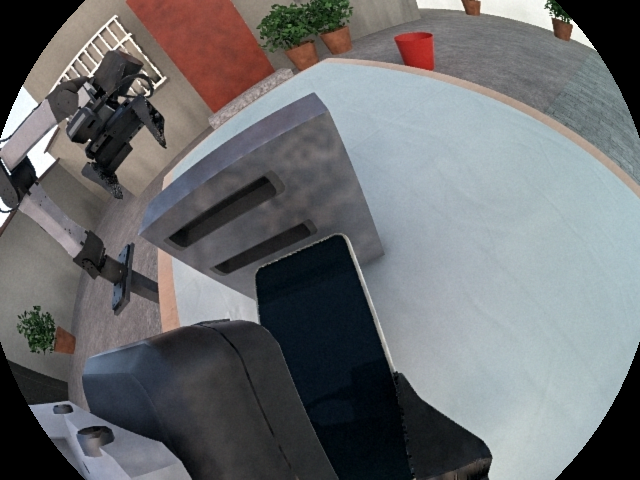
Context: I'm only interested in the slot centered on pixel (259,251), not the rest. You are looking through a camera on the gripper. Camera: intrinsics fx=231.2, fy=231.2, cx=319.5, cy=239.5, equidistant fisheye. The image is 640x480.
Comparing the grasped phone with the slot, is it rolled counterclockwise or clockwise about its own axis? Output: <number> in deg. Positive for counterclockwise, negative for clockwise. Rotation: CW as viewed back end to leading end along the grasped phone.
-1
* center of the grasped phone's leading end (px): [297, 252]
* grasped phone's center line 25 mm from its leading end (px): [304, 281]
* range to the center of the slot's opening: 18.0 cm
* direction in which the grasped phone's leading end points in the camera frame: [-0.22, -0.78, 0.59]
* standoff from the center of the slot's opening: 7.4 mm
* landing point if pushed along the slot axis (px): [296, 244]
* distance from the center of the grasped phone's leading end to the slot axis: 28.9 mm
